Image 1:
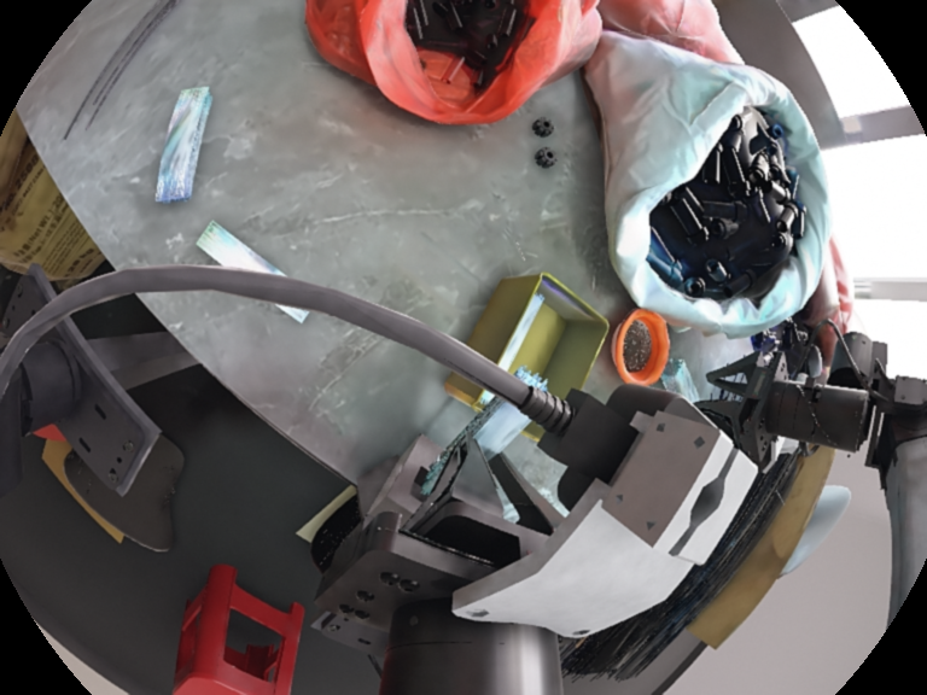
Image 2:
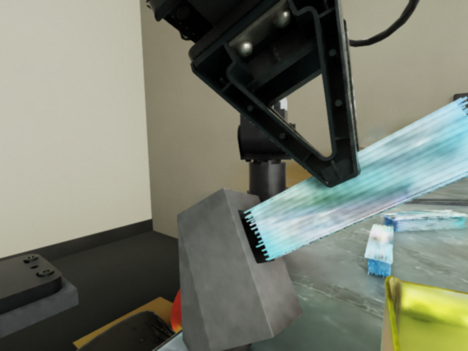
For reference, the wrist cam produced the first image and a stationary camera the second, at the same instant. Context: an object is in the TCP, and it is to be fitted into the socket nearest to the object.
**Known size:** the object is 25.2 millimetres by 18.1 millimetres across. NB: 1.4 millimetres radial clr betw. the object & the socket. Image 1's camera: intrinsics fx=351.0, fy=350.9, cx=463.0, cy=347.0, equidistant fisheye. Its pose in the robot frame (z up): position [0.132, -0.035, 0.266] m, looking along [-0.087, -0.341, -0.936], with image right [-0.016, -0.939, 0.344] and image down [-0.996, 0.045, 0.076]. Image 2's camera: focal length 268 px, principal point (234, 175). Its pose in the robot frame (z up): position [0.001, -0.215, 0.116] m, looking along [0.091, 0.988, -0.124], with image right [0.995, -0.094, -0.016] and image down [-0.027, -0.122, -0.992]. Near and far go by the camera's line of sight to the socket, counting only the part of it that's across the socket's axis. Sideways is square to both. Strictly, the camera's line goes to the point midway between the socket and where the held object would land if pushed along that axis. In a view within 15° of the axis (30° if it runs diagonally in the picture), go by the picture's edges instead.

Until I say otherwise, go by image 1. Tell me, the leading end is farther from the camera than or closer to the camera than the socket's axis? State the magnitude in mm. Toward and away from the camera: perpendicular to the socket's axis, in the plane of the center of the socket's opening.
2.2 mm farther
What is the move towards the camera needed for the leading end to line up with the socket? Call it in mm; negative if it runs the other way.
2.2
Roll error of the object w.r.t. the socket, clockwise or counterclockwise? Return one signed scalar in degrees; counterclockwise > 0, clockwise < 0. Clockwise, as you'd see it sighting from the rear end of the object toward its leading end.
2
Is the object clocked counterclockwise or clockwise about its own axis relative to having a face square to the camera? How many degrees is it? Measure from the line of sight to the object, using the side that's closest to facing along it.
18° counterclockwise
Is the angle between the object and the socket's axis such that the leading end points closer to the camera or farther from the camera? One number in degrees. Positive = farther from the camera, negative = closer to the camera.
1
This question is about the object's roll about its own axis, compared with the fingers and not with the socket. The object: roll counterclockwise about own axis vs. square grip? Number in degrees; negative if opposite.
-8
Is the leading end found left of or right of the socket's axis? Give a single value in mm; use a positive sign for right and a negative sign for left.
2.5
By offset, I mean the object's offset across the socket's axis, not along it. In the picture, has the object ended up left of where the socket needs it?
No
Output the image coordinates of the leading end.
(434, 486)
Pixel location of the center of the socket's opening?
(427, 487)
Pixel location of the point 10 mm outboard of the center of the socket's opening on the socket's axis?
(436, 479)
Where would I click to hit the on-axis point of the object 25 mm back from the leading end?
(455, 465)
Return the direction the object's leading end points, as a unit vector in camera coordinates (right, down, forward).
[-0.55, 0.73, 0.41]
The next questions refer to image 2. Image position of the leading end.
(259, 236)
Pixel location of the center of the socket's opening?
(256, 235)
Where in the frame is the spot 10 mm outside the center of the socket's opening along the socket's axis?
(272, 228)
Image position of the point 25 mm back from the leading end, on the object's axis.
(303, 215)
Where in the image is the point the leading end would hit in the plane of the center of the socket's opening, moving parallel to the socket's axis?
(254, 238)
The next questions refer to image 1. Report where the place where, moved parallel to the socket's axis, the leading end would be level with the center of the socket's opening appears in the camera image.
(432, 488)
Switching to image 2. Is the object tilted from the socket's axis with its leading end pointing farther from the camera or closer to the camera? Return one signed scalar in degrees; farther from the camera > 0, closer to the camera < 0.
-1
